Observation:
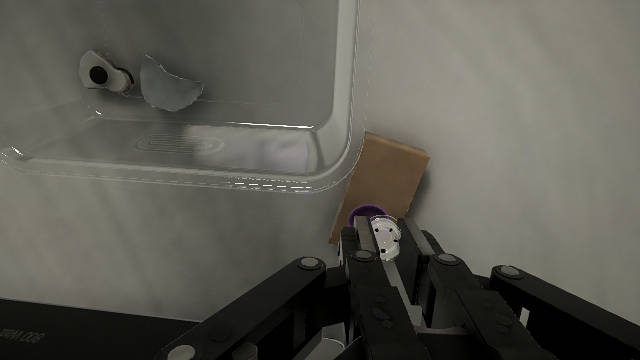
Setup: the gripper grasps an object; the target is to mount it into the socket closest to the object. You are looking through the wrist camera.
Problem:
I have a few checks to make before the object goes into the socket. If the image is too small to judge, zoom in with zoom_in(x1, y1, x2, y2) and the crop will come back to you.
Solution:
zoom_in(330, 170, 440, 280)
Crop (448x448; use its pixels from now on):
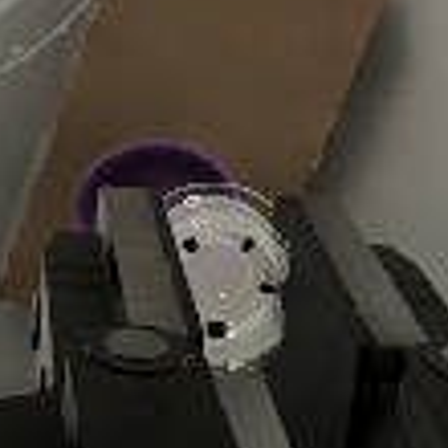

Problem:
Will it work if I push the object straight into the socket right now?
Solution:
No. Swing the object's back end 6 degrees away from the camera, pivoting on its leading end. Move the object 0.62 cm left and 0.54 cm away from the camera. Then slide it straight in.
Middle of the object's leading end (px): (211,259)
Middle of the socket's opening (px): (156,219)
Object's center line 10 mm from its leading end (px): (219,290)
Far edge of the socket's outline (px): (165,290)
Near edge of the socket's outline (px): (147,145)
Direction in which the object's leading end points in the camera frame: [0.09, -0.19, 0.98]
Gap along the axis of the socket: 2.45 cm
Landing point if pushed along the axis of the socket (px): (198,177)
